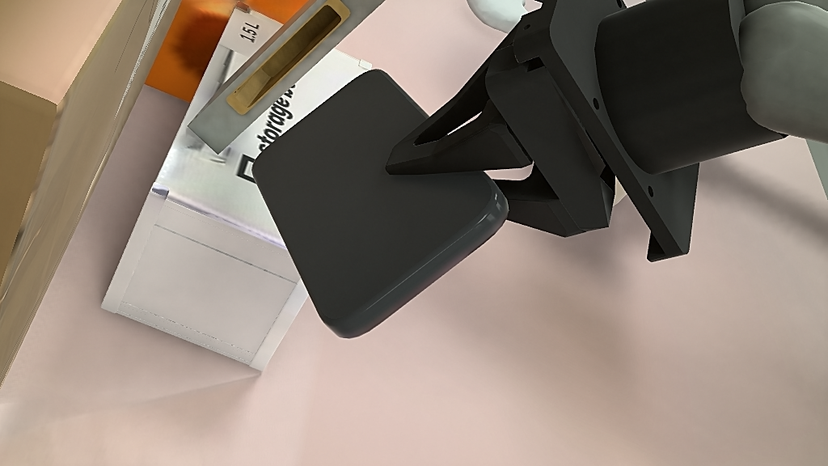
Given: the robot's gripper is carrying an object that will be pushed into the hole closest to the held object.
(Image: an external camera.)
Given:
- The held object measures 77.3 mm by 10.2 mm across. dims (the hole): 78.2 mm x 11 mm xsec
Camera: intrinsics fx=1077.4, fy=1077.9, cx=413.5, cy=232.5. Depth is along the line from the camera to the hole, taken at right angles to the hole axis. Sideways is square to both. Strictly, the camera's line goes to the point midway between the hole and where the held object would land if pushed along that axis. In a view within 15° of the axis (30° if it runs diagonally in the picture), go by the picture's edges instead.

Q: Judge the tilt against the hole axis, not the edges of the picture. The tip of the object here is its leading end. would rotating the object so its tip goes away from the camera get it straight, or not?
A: no
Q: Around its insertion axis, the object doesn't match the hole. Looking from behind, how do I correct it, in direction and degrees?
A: Counter-clockwise by 12°
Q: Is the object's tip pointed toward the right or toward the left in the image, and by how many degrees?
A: Toward the left, 20°
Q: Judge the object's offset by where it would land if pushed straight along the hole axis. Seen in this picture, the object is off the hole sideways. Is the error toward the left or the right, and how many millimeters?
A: Toward the right, 29 mm
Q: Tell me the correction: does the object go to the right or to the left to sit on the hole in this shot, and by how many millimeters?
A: To the left, 29 millimeters
